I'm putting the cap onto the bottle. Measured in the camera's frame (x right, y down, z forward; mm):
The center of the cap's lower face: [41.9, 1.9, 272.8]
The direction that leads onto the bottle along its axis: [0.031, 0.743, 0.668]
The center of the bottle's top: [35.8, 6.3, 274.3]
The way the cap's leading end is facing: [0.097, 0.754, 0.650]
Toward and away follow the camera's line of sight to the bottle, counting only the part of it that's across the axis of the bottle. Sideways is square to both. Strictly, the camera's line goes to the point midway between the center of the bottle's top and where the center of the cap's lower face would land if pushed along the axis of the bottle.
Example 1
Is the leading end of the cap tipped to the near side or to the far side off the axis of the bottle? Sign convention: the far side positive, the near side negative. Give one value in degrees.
-1
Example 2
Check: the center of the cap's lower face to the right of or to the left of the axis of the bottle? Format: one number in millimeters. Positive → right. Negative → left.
5.9
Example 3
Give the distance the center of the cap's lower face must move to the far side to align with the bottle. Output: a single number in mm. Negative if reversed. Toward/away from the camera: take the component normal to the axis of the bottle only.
-2.8
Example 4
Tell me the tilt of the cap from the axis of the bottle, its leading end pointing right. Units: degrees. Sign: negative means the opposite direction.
4
